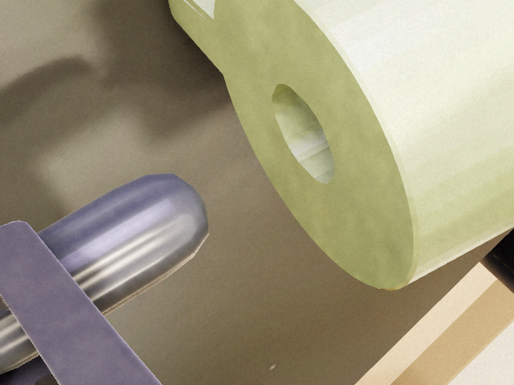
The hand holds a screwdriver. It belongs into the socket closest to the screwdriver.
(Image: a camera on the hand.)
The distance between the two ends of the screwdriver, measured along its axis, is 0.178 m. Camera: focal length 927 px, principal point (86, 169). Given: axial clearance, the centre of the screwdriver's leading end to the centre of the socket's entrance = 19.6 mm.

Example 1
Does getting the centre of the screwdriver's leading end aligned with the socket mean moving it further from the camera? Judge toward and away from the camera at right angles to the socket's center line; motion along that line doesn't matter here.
No
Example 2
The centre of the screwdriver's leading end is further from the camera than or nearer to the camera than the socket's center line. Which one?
Further
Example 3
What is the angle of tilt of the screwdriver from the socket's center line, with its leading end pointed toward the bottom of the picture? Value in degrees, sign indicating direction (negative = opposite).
-4
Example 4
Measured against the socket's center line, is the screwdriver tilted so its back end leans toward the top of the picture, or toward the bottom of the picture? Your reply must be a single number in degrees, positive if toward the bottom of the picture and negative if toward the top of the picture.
+4
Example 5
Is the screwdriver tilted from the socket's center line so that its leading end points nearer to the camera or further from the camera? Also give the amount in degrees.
Nearer, 3°
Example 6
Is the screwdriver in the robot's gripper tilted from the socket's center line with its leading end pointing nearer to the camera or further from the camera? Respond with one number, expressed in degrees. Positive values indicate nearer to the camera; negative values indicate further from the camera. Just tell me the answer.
+3
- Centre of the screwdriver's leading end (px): (199, 197)
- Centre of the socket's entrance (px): (302, 133)
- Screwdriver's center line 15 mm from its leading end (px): (123, 242)
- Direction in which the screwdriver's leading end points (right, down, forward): [0.86, -0.51, 0.07]
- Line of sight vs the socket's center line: 70°
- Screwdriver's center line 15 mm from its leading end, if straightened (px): (121, 237)
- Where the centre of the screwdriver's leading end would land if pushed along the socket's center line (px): (297, 147)
